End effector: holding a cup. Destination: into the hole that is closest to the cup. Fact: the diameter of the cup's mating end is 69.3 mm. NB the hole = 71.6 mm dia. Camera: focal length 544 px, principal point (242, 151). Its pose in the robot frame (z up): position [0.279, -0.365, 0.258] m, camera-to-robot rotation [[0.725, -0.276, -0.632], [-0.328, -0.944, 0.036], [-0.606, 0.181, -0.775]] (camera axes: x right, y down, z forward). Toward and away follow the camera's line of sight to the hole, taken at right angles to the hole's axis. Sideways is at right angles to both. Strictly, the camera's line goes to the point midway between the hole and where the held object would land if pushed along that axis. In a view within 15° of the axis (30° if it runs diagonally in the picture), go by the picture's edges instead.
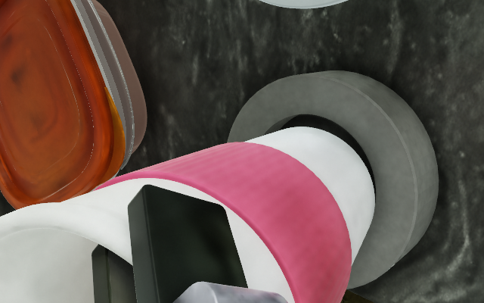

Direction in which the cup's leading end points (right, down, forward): [0.44, -0.22, 0.87]
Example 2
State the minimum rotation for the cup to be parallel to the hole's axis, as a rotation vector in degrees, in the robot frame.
[-6, -10, 0]
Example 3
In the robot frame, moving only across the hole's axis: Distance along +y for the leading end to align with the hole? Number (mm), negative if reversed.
3.3
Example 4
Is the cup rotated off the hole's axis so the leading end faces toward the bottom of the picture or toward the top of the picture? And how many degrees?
Up, 7°
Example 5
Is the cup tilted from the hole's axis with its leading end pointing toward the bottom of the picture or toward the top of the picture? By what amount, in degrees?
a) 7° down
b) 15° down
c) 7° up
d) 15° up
c
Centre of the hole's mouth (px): (308, 185)
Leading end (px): (306, 194)
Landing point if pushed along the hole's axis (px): (313, 190)
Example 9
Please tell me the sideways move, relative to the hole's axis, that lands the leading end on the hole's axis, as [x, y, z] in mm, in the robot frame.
[-1.8, 3.3, 0.0]
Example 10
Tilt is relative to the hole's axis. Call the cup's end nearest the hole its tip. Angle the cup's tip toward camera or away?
toward
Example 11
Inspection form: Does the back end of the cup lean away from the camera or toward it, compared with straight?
The back end leans 9° toward the camera.
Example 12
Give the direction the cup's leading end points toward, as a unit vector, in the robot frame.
[-0.17, 0.10, -0.98]
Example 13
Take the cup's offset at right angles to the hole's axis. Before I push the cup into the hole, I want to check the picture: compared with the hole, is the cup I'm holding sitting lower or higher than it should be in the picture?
lower
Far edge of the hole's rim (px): (259, 208)
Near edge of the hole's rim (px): (367, 157)
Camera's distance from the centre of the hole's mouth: 27.6 cm
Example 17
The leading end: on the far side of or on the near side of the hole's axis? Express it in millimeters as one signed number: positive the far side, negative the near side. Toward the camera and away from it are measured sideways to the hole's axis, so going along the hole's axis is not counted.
-1.4
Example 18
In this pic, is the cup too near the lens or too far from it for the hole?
Too near
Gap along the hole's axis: 7.5 mm
